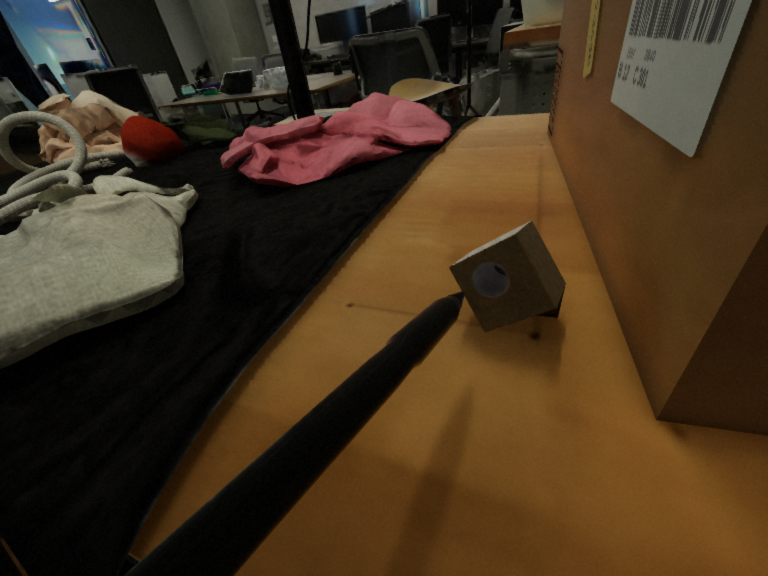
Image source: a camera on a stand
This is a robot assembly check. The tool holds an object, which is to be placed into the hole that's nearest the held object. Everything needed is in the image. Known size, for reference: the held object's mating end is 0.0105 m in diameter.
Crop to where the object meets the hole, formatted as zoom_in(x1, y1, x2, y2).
zoom_in(430, 230, 540, 340)
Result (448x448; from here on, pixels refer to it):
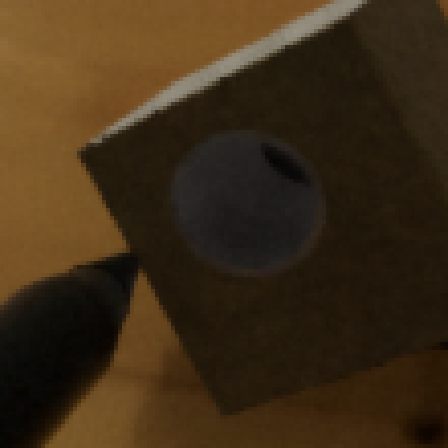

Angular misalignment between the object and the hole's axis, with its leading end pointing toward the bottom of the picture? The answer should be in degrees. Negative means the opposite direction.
-1
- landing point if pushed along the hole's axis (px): (190, 205)
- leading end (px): (129, 262)
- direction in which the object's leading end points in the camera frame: [0.52, -0.32, 0.79]

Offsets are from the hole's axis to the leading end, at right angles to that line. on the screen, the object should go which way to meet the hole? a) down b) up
b

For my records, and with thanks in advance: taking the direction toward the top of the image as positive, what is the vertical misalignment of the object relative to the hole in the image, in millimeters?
-1 mm

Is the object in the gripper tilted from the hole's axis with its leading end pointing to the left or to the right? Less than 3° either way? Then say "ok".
ok

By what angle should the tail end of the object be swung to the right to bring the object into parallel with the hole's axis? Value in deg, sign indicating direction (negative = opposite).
-1
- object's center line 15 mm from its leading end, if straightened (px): (68, 319)
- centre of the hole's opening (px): (245, 204)
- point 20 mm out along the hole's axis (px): (183, 269)
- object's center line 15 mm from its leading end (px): (70, 321)
